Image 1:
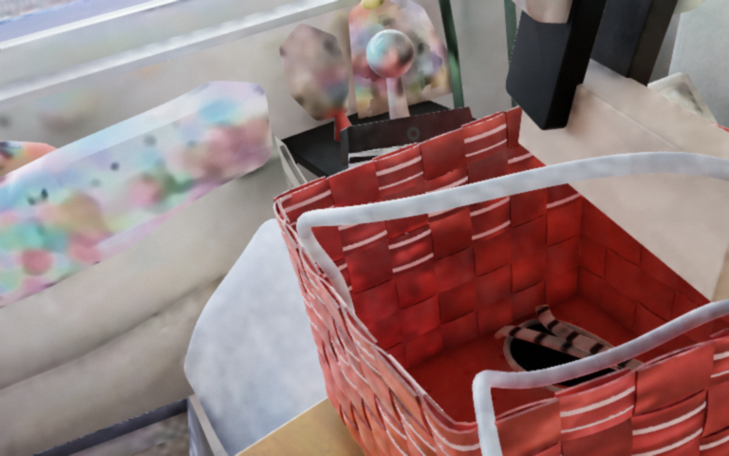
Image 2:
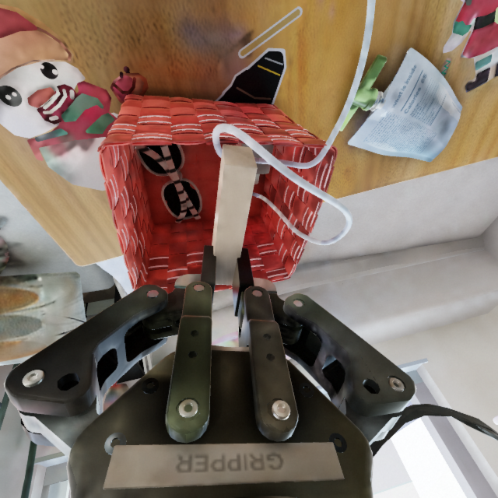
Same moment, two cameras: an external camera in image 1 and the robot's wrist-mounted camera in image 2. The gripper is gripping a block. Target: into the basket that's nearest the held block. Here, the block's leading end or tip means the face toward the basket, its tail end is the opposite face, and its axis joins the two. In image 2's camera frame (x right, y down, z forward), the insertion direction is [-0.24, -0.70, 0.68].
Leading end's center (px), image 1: (625, 204)
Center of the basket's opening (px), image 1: (548, 225)
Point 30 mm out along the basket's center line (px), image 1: (542, 124)
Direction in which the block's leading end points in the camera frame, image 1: [-0.01, 0.85, 0.52]
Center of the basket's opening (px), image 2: (222, 227)
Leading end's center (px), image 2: (228, 209)
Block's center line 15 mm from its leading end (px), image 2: (229, 223)
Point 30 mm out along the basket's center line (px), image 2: (231, 258)
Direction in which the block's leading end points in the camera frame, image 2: [-0.10, -0.63, 0.77]
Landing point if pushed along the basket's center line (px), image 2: (222, 191)
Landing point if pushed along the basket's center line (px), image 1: (625, 271)
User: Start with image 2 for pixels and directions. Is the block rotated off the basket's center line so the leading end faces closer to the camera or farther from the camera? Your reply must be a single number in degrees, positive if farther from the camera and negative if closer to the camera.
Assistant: 8
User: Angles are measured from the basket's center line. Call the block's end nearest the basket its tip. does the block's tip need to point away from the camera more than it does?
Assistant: no
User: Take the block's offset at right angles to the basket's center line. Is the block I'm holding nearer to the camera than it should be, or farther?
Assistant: It's nearer than it should be.
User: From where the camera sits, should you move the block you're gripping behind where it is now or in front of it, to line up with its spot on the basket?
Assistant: Behind
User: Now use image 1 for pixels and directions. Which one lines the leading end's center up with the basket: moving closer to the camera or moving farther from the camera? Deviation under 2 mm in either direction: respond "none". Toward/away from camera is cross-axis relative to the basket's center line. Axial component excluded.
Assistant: Farther
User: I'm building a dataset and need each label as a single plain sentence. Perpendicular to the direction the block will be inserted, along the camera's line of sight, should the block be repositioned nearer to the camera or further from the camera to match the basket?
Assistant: It should be repositioned further from the camera.
